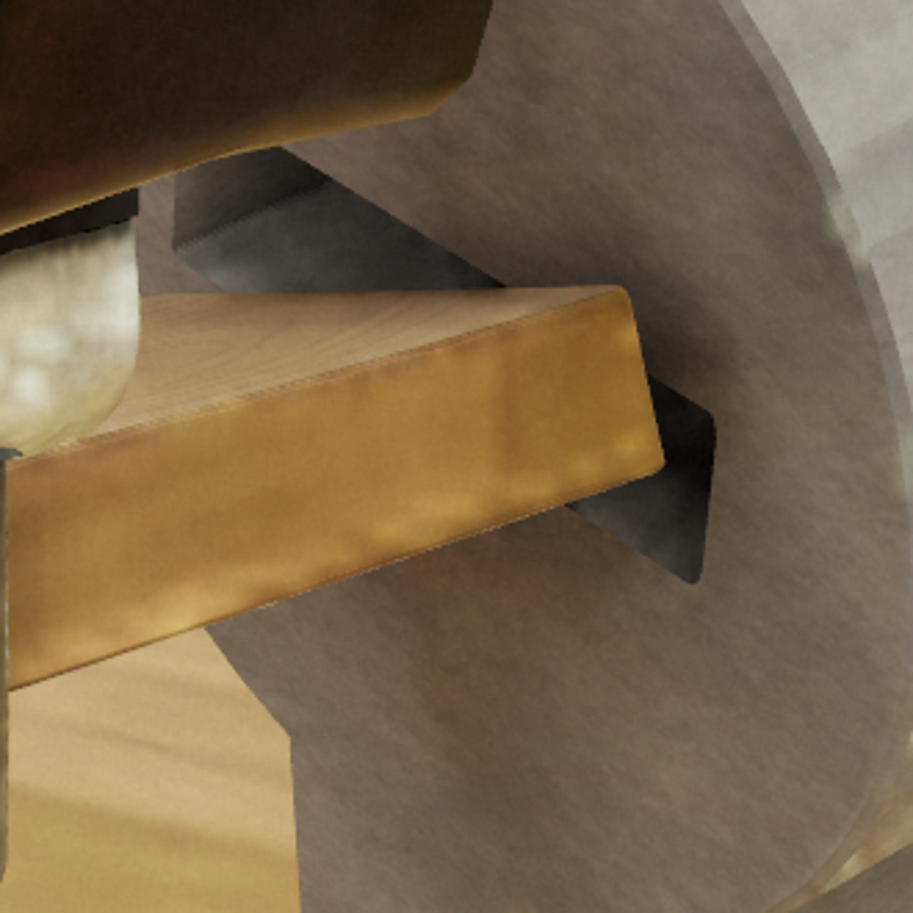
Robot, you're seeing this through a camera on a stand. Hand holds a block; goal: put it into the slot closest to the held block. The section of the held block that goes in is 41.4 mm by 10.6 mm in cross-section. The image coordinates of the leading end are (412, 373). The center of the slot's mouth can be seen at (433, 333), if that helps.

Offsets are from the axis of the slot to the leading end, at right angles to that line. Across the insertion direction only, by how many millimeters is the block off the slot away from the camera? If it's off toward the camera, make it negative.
-3 mm

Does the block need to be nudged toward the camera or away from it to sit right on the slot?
Away from it

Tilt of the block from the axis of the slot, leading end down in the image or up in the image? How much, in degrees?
7° down

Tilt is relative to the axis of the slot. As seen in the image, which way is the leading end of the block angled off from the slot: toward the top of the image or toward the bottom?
bottom

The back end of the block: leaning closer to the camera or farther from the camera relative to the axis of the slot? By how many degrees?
4° closer

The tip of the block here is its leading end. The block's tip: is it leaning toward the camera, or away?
away

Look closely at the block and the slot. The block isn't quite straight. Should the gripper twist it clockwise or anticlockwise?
clockwise

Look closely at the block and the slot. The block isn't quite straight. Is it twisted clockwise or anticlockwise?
anticlockwise
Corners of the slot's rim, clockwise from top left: (170, 76), (716, 416), (706, 600), (172, 255)
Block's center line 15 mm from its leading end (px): (188, 442)
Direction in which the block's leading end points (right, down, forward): [0.68, -0.29, 0.67]
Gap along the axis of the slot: 4 mm
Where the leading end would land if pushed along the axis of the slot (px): (472, 344)
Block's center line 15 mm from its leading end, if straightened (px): (191, 479)
